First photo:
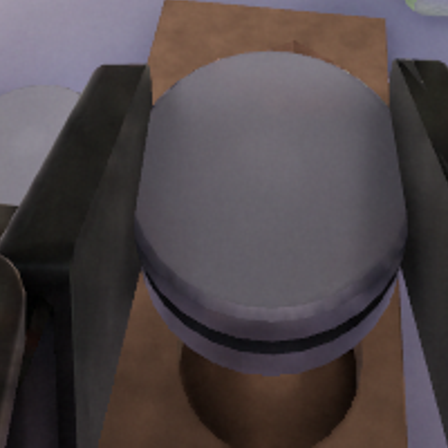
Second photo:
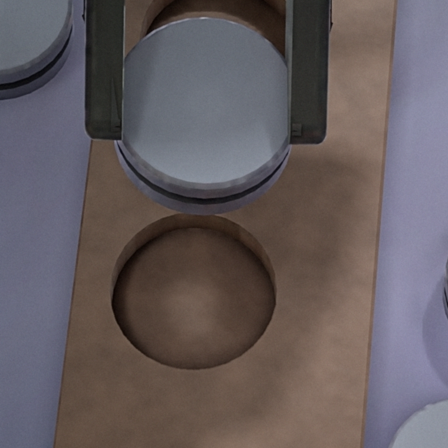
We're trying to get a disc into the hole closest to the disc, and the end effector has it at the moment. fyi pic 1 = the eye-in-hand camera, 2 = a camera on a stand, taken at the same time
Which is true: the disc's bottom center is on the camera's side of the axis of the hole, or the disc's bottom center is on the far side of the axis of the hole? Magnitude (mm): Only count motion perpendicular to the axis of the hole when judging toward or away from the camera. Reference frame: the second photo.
10.4 mm to the far side
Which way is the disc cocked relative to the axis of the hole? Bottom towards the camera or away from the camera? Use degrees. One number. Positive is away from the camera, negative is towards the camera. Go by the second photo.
0.1
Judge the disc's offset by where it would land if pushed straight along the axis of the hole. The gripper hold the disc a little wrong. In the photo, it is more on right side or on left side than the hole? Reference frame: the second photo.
Right side
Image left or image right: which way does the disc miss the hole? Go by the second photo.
Image right
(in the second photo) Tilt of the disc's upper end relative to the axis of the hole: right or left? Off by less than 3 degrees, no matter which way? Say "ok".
ok
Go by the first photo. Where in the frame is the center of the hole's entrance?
(270,344)
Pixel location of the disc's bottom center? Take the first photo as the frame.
(270,231)
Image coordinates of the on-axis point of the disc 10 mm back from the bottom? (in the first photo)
(270,188)
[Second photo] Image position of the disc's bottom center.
(203,133)
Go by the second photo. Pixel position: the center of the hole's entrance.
(193,290)
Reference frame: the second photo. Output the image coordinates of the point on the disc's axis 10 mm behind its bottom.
(204,112)
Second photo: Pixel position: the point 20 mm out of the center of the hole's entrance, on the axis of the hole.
(192,257)
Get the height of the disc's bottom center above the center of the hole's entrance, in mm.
60.3
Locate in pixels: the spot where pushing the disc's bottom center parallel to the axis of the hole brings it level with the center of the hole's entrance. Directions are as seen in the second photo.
(204,243)
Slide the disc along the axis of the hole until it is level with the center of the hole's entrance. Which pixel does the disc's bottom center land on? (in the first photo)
(258,408)
